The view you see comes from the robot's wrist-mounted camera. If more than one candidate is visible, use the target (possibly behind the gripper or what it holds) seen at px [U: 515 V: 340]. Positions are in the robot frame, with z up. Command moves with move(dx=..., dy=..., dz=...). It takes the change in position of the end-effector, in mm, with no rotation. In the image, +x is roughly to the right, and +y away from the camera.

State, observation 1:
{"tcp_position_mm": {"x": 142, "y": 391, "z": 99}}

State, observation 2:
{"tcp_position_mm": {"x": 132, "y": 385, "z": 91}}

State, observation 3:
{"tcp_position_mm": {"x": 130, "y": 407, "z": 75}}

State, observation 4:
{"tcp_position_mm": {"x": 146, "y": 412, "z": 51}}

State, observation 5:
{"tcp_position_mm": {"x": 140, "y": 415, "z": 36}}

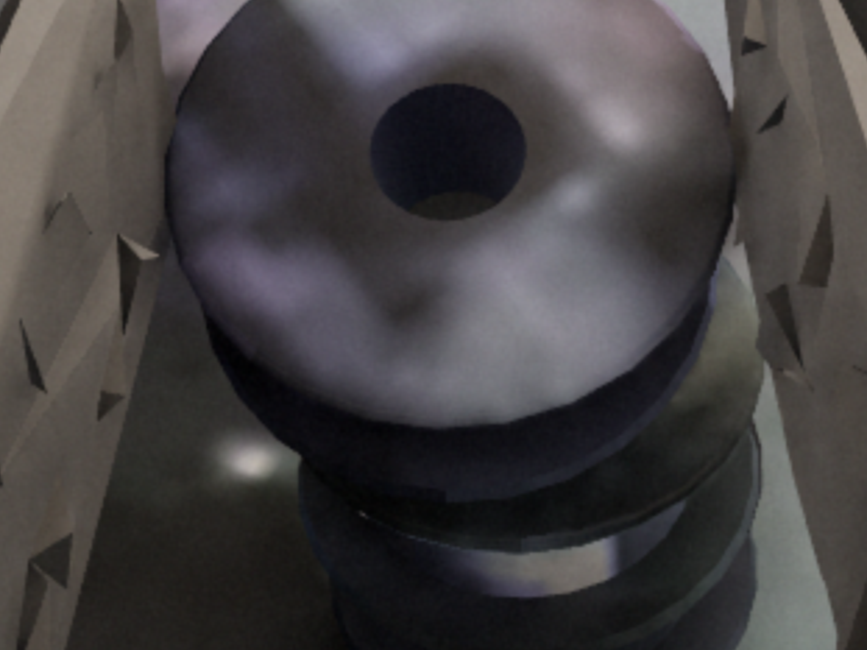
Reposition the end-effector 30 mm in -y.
move(dx=0, dy=-30, dz=0)

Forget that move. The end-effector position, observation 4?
{"x": 146, "y": 412, "z": 51}

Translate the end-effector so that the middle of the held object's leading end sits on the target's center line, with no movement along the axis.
move(dx=2, dy=0, dz=0)
